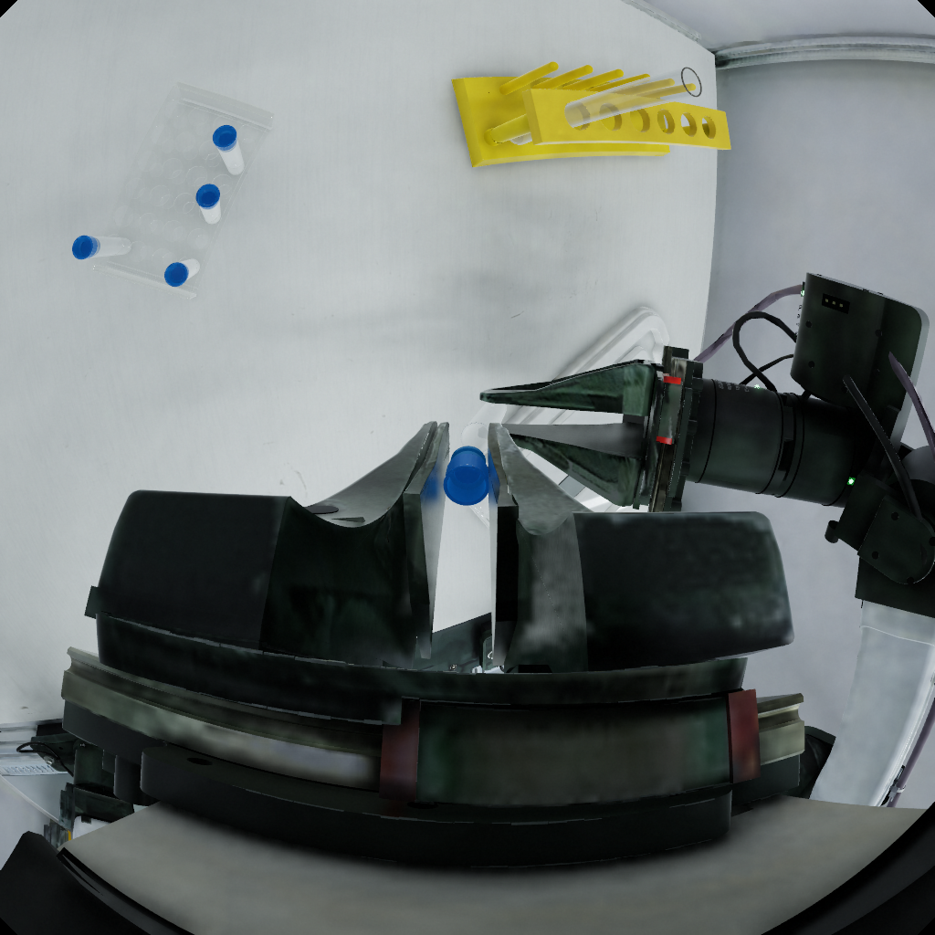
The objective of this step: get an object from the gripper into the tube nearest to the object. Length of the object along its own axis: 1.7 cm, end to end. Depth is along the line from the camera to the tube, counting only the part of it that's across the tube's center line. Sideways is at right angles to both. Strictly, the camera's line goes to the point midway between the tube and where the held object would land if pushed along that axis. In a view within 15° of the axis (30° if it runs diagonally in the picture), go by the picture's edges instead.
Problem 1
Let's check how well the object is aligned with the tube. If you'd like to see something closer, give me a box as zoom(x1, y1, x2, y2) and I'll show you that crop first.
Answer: zoom(420, 380, 530, 490)
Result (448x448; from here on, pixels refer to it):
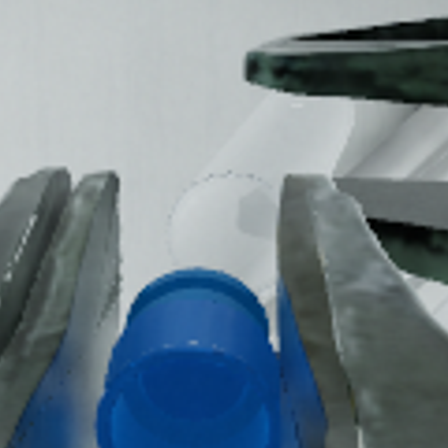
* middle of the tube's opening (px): [231, 237]
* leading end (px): [197, 325]
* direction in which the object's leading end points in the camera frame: [0.04, -0.45, 0.89]
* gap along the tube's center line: 29.0 mm
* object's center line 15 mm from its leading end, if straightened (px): [162, 384]
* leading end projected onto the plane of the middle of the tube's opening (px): [248, 238]
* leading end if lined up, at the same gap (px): [177, 322]
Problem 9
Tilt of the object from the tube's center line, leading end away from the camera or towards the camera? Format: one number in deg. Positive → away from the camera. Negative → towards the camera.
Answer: -5
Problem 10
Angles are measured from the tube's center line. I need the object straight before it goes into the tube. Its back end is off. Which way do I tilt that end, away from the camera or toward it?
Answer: Toward the camera.
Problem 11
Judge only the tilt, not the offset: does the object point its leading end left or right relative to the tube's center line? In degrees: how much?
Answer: left, 11 deg
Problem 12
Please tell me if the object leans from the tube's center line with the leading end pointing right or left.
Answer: left
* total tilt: 12 deg
